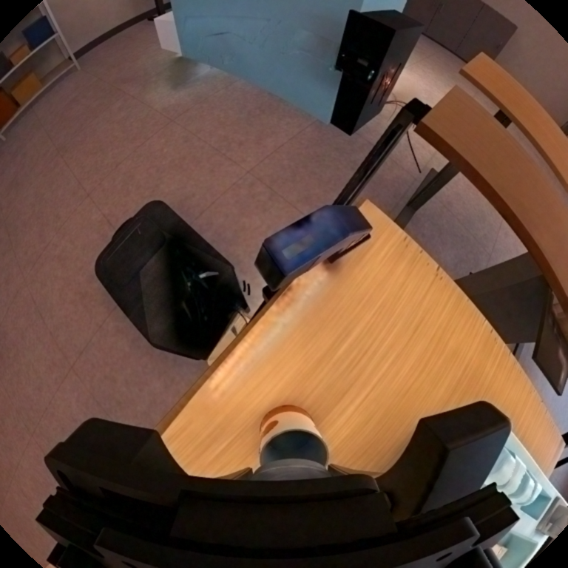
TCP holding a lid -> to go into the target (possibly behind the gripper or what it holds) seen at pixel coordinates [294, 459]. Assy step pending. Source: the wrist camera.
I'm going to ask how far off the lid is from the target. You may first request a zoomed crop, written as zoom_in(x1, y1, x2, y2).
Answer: zoom_in(220, 410, 360, 550)
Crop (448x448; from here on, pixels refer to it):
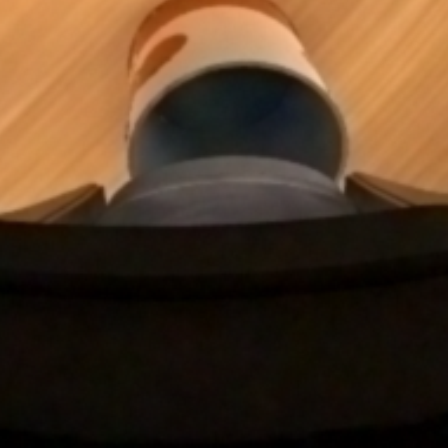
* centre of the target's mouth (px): [239, 157]
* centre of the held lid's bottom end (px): [226, 219]
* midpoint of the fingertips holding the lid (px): [218, 199]
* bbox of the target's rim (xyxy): [133, 66, 341, 239]
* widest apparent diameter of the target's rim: 209 px
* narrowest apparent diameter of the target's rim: 172 px
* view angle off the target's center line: 28°
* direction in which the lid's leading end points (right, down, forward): [-0.02, -0.26, 0.97]
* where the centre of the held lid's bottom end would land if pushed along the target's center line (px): [214, 158]
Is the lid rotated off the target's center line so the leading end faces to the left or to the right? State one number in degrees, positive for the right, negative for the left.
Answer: 7
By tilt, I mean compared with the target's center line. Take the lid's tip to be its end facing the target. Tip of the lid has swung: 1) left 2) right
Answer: 2
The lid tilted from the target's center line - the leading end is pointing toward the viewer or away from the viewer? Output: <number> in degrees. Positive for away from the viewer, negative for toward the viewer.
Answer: -26
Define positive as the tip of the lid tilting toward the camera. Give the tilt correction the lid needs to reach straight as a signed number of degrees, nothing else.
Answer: -26
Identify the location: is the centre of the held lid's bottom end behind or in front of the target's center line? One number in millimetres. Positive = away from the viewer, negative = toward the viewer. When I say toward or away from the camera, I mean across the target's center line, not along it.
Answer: -1
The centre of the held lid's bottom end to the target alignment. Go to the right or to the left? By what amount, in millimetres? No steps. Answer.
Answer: right, 5 mm
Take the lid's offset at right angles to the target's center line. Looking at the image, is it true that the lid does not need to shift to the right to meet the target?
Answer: No
